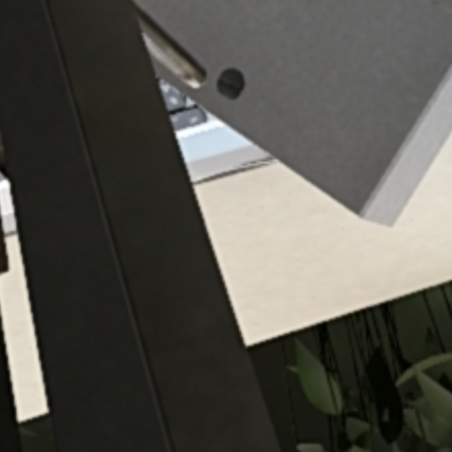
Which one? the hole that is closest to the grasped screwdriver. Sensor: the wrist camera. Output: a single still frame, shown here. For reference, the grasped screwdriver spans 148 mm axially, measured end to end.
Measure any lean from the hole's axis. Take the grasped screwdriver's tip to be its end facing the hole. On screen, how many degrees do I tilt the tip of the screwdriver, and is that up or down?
9°, up
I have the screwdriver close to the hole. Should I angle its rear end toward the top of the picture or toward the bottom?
Bottom
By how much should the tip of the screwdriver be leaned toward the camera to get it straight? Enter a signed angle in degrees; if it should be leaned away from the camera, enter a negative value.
2°
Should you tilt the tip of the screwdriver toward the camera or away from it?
toward
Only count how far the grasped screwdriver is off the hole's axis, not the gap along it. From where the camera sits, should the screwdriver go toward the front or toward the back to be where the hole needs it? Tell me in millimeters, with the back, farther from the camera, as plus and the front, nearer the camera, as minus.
+7 mm
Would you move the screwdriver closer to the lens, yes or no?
No
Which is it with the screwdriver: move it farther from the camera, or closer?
Move it farther from the camera, 7 mm.
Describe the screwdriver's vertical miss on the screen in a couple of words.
Too far down
